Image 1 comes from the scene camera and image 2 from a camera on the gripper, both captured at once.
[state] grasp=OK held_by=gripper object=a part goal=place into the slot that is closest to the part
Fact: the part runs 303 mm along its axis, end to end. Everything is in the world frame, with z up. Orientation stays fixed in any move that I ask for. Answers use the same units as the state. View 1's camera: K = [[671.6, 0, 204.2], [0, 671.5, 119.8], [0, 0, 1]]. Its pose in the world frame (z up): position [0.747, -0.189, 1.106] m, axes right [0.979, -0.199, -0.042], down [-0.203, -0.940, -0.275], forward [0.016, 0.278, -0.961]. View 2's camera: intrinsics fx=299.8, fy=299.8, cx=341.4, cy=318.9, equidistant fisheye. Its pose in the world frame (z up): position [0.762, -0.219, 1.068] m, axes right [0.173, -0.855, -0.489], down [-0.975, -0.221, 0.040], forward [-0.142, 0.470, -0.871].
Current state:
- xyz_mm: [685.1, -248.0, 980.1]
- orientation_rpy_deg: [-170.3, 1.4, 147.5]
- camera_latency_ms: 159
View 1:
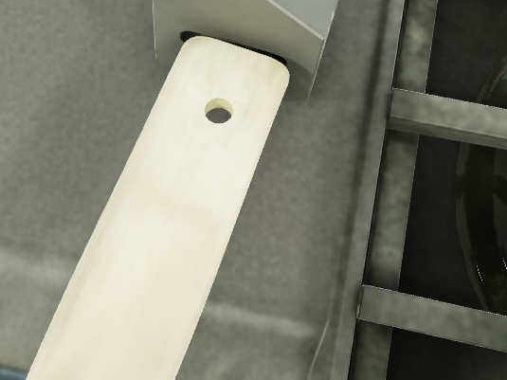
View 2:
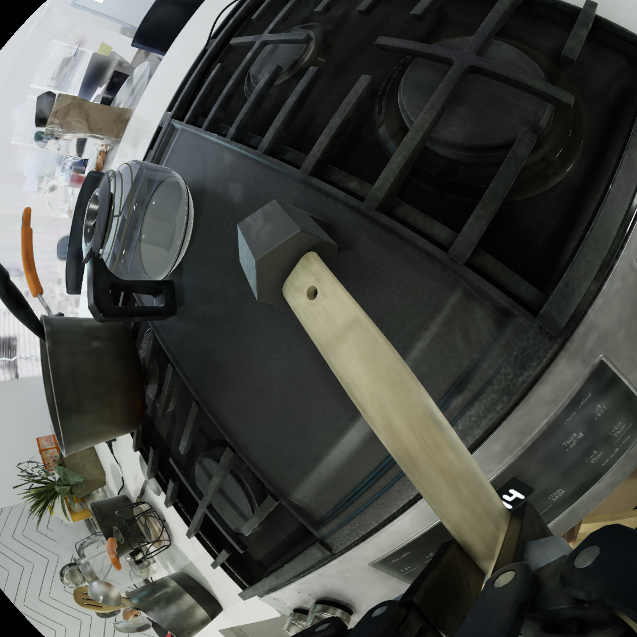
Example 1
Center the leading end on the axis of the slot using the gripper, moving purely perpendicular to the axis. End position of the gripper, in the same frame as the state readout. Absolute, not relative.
[682.5, -247.8, 976.5]
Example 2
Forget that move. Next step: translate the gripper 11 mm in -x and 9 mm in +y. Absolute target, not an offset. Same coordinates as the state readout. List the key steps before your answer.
Now at [685.1, -248.0, 980.1]
Move by [-11.0, 9.0, 0.0]
x: 685.1 - 11.0 = 674.1
y: -248.0 + 9.0 = -239.0
z: 980.1 + 0.0 = 980.1
Final answer: [674.1, -239.0, 980.1]
